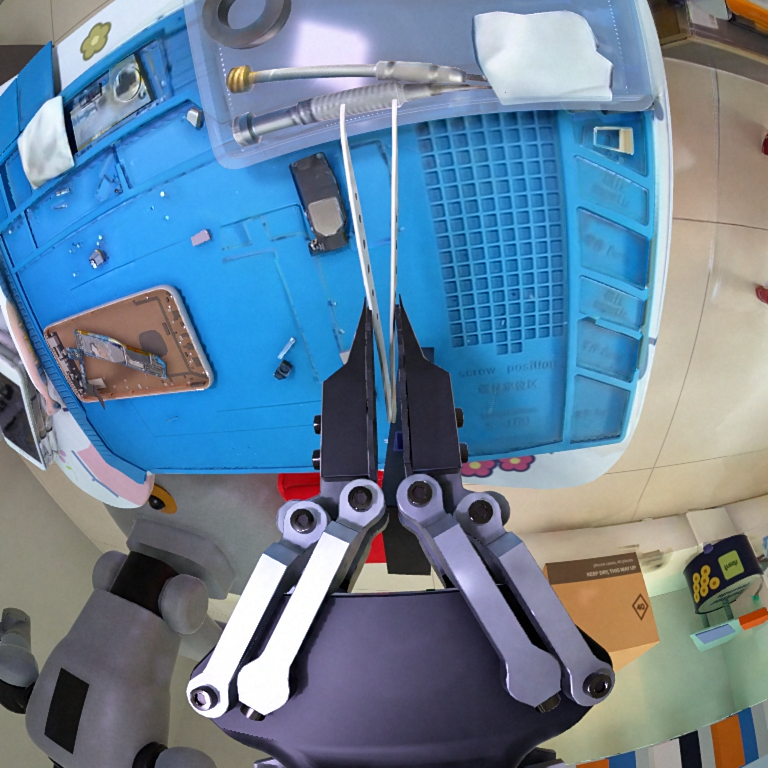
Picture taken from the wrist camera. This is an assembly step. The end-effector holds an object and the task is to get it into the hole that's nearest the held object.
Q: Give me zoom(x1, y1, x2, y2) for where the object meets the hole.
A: zoom(310, 360, 450, 500)
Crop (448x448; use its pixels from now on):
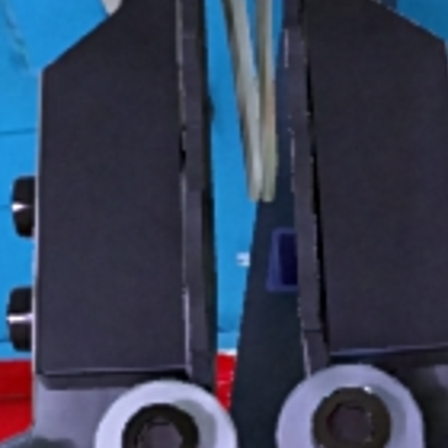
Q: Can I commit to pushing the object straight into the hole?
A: Not yet. Shift the object 3.6 mm right and 1.5 mm towards the camera. Then slide it straight in.
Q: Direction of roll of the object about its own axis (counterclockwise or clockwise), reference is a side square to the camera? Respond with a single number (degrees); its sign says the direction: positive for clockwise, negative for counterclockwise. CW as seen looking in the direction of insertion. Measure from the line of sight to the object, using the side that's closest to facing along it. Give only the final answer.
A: +7
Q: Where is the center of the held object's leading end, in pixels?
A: (262, 181)
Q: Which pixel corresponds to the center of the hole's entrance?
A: (297, 259)
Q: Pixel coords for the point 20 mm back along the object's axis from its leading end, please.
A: (252, 40)
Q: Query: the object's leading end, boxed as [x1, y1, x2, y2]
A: [247, 162, 277, 202]
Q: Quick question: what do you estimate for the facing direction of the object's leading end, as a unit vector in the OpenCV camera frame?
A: [0.07, 0.83, 0.56]
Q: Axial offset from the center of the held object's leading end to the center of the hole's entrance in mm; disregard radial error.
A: 11.7 mm
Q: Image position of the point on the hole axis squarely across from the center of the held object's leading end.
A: (293, 187)
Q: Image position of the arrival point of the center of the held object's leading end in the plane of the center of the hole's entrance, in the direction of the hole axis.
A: (268, 253)
